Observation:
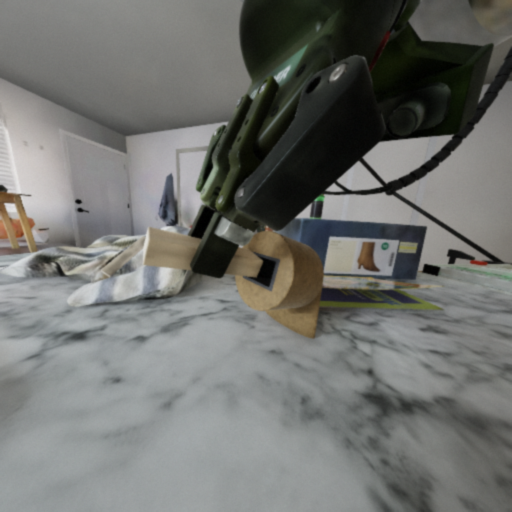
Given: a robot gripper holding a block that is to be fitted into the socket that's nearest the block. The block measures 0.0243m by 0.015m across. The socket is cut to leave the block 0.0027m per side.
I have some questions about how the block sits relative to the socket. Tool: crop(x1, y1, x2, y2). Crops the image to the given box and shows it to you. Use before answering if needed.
crop(150, 170, 330, 350)
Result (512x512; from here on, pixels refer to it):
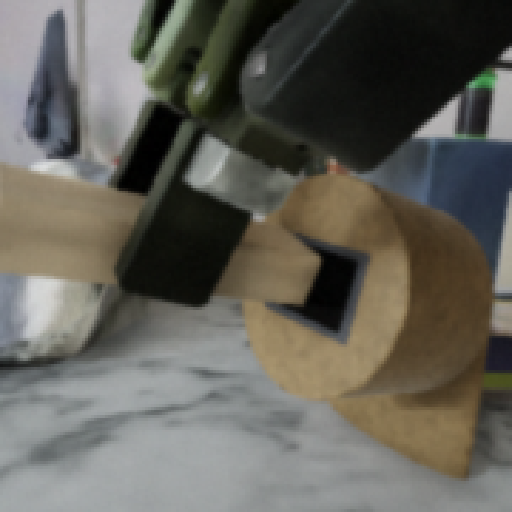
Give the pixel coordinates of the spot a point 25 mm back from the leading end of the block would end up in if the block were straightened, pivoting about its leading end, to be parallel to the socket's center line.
[223, 251]
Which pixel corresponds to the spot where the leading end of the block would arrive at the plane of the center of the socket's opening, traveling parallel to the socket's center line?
[300, 265]
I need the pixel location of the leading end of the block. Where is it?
[292, 264]
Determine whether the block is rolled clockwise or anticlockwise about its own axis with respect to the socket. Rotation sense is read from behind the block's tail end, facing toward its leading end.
Clockwise
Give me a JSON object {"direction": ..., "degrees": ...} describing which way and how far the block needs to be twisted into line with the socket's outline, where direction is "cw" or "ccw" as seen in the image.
{"direction": "ccw", "degrees": 13}
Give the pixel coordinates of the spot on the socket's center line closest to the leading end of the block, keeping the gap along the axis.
[303, 281]
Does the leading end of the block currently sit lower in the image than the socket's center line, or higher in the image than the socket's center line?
Higher
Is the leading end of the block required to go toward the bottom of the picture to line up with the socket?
Yes
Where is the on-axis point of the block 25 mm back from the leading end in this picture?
[217, 251]
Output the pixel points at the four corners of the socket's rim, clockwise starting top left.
[287, 238], [358, 260], [339, 333], [271, 301]
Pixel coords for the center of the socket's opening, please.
[311, 282]
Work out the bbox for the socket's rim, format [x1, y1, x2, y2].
[271, 238, 358, 333]
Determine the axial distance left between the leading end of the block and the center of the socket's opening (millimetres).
3
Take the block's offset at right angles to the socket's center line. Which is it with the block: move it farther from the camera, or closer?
Move it closer to the camera, 6 mm.
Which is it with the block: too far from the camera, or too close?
Too far from the camera, 6 mm.
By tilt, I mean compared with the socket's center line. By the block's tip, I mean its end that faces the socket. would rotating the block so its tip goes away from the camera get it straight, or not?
yes
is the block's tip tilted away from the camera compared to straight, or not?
no
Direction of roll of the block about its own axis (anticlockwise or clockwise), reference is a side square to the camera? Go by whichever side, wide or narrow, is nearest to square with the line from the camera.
Clockwise
